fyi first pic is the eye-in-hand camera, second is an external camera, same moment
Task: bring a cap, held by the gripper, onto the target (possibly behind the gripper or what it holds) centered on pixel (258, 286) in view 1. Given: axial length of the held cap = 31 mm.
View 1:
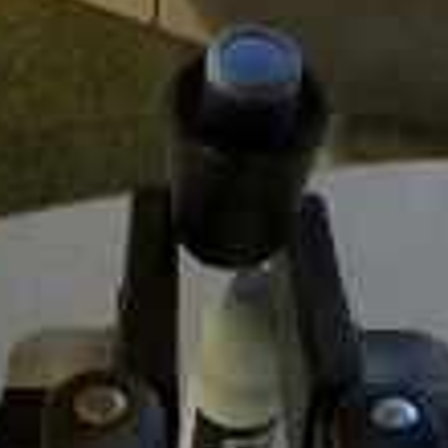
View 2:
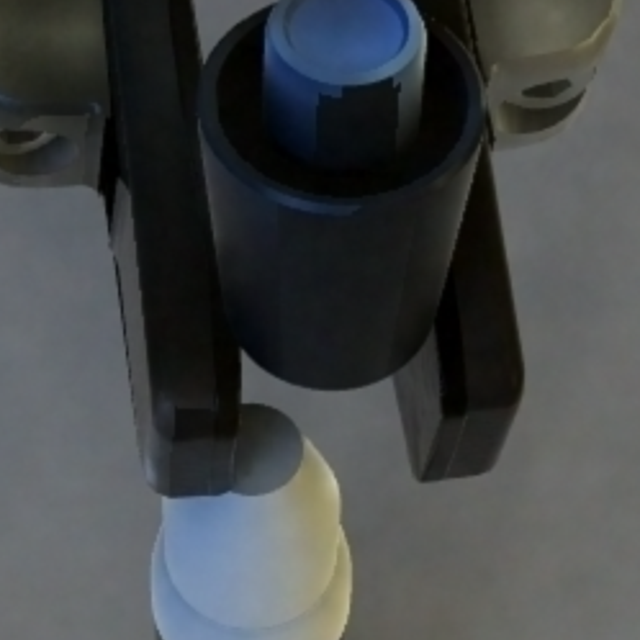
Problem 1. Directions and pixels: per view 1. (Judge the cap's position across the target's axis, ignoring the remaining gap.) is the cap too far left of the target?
yes
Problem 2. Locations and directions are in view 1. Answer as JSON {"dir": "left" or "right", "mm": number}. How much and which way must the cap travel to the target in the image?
{"dir": "right", "mm": 5}
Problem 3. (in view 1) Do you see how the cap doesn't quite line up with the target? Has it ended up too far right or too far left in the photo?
It's ended up too far left.
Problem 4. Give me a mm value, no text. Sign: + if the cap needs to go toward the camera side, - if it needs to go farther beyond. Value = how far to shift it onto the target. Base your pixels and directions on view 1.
-4
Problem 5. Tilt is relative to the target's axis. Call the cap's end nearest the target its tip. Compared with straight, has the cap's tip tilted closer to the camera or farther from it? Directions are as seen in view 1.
Farther from the camera.
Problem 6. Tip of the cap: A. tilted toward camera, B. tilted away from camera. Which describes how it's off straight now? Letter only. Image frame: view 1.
B
